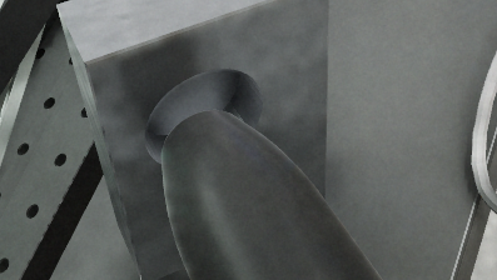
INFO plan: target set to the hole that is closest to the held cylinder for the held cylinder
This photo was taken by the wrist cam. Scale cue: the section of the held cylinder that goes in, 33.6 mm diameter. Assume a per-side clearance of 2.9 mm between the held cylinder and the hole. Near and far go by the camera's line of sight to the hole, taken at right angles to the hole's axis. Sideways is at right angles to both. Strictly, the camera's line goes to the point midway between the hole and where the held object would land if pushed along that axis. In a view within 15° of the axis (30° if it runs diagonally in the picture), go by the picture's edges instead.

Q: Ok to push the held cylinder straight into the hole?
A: No. Swing the held cylinder's rear end 3.1° away from the camera, pivoting on its leading end. Move the held cylinder 4 mm right and 5 mm away from the camera. Then guide it straight in.
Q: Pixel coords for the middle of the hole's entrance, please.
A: (205,121)
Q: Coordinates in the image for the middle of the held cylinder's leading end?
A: (200,141)
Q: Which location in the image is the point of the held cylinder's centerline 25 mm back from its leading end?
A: (235,201)
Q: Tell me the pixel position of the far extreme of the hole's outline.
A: (226,156)
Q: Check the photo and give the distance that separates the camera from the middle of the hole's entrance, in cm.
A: 22.8 cm
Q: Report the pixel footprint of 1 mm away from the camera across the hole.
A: 2.2
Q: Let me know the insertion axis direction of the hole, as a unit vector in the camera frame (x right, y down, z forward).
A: [-0.40, -0.57, 0.71]
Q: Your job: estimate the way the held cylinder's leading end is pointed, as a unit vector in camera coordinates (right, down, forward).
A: [-0.38, -0.55, 0.75]
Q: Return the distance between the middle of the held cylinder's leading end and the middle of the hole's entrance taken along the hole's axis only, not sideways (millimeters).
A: 10 mm
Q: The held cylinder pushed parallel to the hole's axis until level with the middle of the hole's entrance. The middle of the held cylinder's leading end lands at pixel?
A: (187,118)
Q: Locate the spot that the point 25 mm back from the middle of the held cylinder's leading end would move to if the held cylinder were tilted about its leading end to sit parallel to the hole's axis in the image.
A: (237,203)
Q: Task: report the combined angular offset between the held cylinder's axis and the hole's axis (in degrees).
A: 3.1°
